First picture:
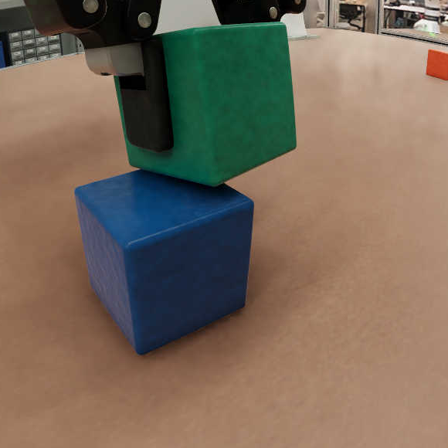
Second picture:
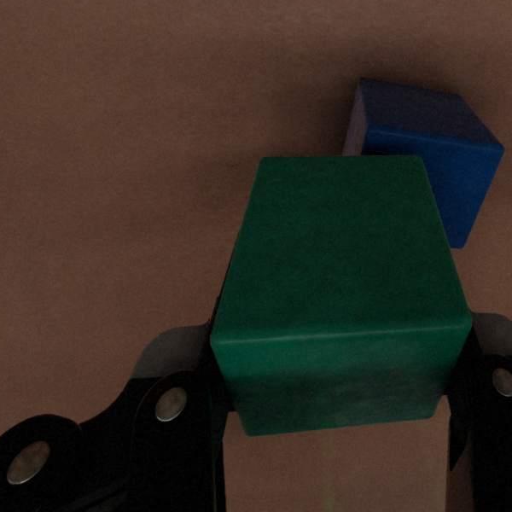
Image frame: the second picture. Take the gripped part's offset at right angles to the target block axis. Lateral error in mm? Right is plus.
-29 mm
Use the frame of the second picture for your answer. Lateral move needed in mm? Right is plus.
29 mm
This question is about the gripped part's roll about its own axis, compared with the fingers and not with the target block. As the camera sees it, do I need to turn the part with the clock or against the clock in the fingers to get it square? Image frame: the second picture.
with
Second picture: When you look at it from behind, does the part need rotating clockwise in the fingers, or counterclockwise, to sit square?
clockwise
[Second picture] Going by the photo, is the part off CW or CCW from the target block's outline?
It's off 9.8° CCW.
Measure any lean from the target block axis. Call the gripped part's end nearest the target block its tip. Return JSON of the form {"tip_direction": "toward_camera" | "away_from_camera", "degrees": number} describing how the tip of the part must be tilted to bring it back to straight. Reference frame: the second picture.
{"tip_direction": "away_from_camera", "degrees": 8.5}
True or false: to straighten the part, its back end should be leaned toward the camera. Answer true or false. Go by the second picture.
true
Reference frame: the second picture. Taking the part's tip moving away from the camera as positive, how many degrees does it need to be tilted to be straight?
8.5°
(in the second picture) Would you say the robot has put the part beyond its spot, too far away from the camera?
No
